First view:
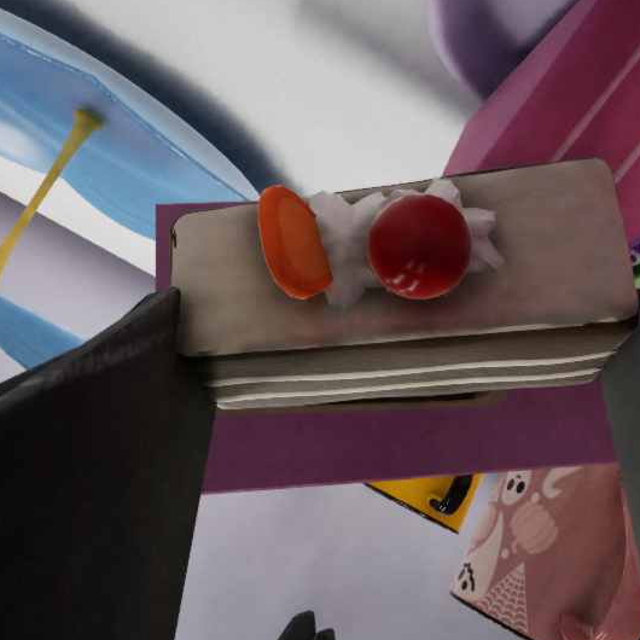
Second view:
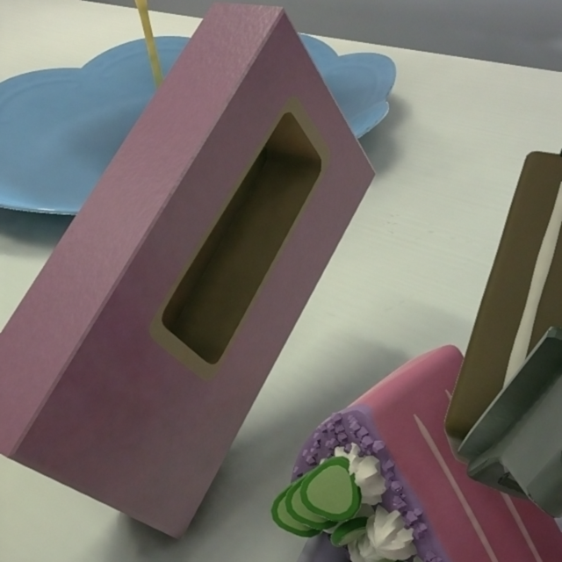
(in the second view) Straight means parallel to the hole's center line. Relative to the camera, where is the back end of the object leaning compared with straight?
Away from the camera

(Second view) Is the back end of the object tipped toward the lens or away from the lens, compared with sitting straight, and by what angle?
Away from the lens, 10°

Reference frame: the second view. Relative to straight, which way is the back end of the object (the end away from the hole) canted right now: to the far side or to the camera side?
Far side

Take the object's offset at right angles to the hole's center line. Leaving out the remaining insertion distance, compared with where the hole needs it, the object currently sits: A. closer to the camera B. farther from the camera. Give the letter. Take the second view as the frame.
A

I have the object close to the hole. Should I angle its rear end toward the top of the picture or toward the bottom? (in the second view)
Bottom

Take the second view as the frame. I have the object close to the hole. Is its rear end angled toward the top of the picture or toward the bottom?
Top
